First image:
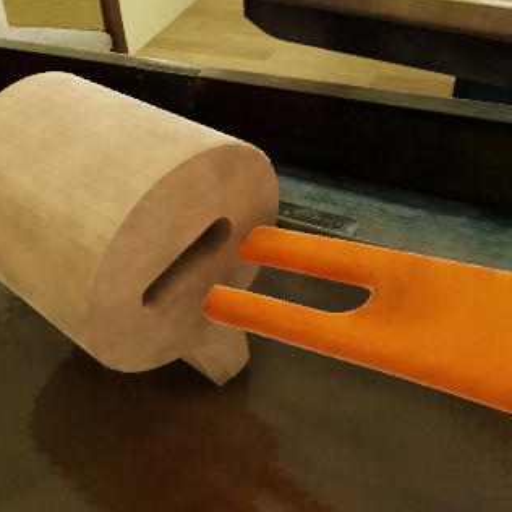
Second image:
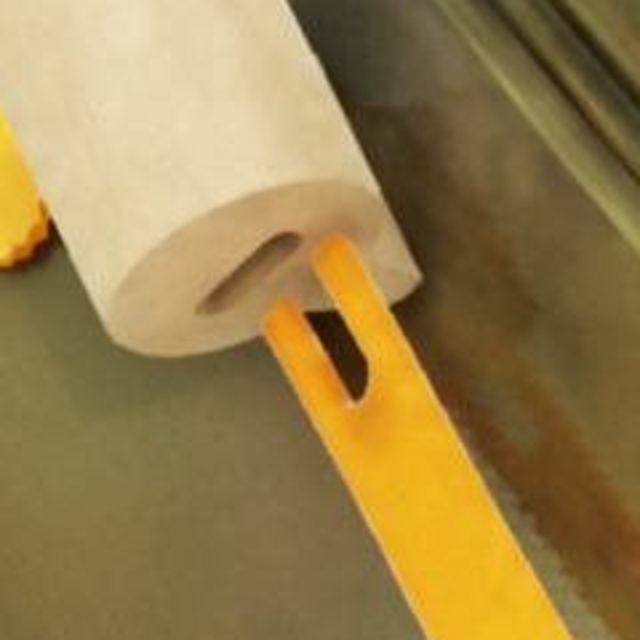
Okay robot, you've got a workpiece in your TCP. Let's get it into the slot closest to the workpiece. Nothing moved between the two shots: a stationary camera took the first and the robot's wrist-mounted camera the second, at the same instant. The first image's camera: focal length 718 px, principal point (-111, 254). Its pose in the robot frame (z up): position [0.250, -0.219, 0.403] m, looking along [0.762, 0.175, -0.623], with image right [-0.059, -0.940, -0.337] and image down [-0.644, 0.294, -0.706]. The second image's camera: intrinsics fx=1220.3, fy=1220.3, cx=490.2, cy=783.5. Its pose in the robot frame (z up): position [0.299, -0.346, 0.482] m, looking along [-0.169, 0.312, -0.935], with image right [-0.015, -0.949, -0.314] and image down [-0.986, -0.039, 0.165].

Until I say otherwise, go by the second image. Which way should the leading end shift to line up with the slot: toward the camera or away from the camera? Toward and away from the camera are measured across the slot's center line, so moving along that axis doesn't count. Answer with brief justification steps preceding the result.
The second image: leading end at (302, 279), slot at (249, 275)
The first image: leading end at (229, 271), slot at (187, 265)
Let g be the gap along the axis, d the offset away from the second image's camera, and s the offset to the right in the second image
s ≈ 7.3 mm
In the second image it looks 3.9 mm out along the axis: 0.91 g + 0.41 d - 0.01 s = 3.9
In the first image it looks -3.0 mm across the axis (down is positive): 0.8 d - 0.6 s = -3.0
Solving: g = 3.6 mm, d = 1.7 mm
=> toward
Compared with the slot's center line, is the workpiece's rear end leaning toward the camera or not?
yes
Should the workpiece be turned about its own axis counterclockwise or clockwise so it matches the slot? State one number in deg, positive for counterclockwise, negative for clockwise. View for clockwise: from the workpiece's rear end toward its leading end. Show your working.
Across its leading end, its midline runs from (265, 326) to (341, 230)
Matched to the slot, that would run from (265, 326) to (341, 230)
So it's rolled about 0°
=> 0
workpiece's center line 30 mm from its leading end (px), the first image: (408, 314)
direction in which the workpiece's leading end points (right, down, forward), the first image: [-0.48, -0.19, 0.86]
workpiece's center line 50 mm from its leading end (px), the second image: (442, 532)
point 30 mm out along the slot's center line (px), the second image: (331, 448)
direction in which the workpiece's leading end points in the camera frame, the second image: [-0.45, -0.85, 0.25]
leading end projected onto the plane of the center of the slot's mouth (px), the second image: (292, 259)
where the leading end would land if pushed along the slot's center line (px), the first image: (214, 262)
